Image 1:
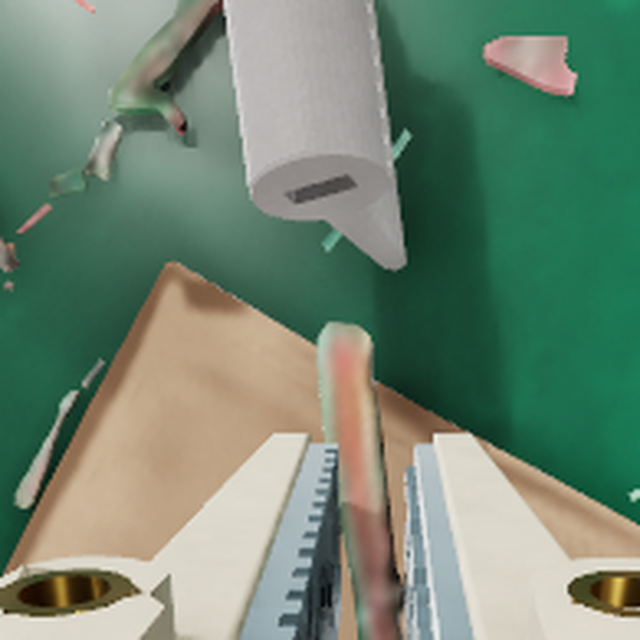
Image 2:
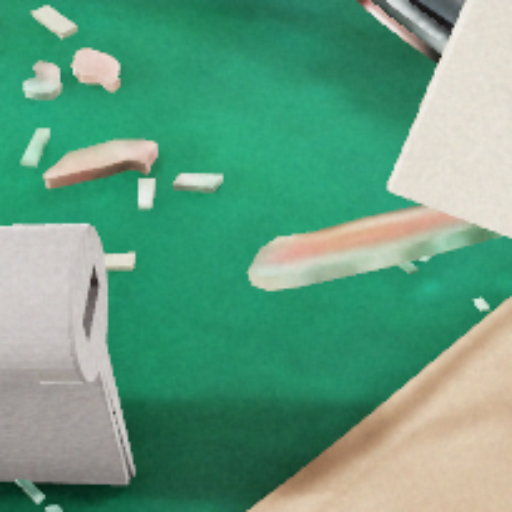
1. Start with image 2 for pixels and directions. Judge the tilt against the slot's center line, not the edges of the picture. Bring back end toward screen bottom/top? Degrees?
Toward screen bottom, 13°
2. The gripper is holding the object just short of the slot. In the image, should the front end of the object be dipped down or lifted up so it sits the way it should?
up
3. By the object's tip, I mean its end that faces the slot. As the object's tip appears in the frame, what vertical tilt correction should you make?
Tip tilted up
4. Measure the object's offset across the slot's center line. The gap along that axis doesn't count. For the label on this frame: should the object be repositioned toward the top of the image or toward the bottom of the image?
Bottom
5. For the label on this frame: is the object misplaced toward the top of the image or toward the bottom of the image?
Top
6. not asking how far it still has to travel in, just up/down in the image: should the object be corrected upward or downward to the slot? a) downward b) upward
a
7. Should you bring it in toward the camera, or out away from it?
Out away from it
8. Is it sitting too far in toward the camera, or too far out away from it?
Too far in toward the camera
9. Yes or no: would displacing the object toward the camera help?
No
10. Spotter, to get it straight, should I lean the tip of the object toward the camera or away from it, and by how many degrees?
Toward the camera, 8°
